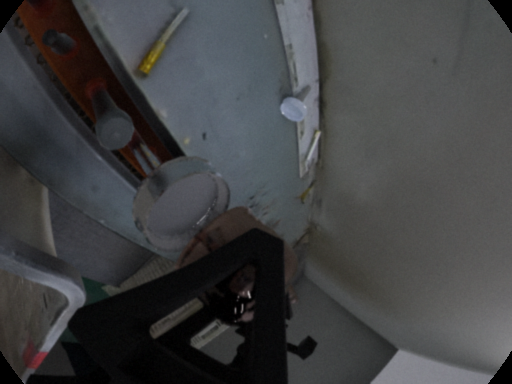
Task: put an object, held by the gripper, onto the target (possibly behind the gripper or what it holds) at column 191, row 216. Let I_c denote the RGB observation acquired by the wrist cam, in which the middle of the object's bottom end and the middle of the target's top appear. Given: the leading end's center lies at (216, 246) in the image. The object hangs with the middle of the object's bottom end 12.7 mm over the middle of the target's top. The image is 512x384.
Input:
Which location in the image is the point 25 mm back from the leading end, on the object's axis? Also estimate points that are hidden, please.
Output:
(248, 278)
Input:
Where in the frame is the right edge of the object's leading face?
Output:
(251, 212)
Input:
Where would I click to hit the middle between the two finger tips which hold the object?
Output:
(262, 261)
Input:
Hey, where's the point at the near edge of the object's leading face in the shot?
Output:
(201, 228)
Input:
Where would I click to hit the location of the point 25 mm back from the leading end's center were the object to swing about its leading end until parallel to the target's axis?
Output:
(247, 278)
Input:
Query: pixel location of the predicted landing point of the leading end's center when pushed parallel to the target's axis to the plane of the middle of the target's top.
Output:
(203, 231)
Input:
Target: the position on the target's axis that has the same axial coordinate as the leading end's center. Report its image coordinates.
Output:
(205, 233)
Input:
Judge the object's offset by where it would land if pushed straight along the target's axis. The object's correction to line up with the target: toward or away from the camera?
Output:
Toward
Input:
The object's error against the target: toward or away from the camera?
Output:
Away
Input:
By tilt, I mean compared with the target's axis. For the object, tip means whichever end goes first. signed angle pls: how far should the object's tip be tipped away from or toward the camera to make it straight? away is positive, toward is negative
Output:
+6.6°
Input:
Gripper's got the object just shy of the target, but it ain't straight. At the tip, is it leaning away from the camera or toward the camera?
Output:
Toward
